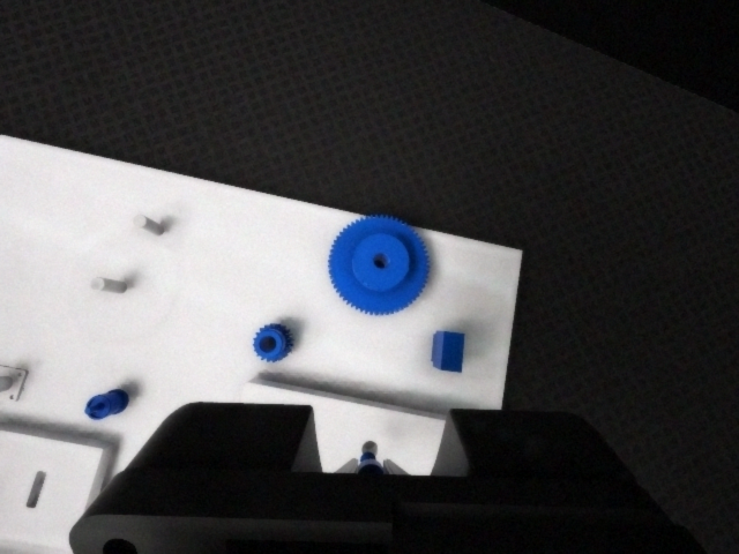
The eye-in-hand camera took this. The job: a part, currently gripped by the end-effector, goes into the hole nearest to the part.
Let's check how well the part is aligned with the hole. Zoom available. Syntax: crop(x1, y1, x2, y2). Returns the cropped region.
crop(310, 390, 430, 510)
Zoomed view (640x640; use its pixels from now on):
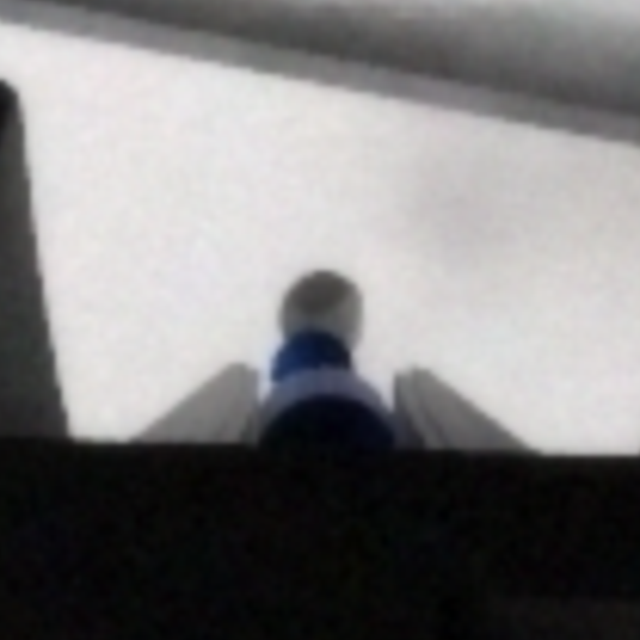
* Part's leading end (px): (312, 374)
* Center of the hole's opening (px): (323, 317)
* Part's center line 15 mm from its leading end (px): (320, 427)
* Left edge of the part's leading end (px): (270, 384)
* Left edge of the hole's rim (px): (280, 328)
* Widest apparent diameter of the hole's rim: 93 px
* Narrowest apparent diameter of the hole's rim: 85 px
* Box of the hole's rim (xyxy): [280, 271, 367, 364]
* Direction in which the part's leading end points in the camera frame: [-0.05, 0.24, 0.97]
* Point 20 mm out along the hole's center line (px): (340, 399)
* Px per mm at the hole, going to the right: 9.7
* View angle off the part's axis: 15.5 degrees
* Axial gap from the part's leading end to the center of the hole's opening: 19 mm
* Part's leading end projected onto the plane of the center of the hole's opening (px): (299, 301)
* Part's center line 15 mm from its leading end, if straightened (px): (325, 446)
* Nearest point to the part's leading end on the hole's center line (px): (339, 392)
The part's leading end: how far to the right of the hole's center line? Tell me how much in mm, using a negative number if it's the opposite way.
-2
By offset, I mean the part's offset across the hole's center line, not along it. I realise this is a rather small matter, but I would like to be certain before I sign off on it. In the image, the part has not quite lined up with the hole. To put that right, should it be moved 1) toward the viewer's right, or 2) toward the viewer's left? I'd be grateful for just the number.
1
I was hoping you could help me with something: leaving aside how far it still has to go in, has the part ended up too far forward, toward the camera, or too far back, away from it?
forward
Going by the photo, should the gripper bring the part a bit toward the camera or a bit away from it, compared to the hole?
A bit away from the camera, 2 mm.
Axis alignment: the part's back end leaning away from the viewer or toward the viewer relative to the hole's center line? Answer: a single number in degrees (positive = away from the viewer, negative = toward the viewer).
-5.9
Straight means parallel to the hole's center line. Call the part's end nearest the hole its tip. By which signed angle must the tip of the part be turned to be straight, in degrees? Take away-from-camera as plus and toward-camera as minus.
-5.9°
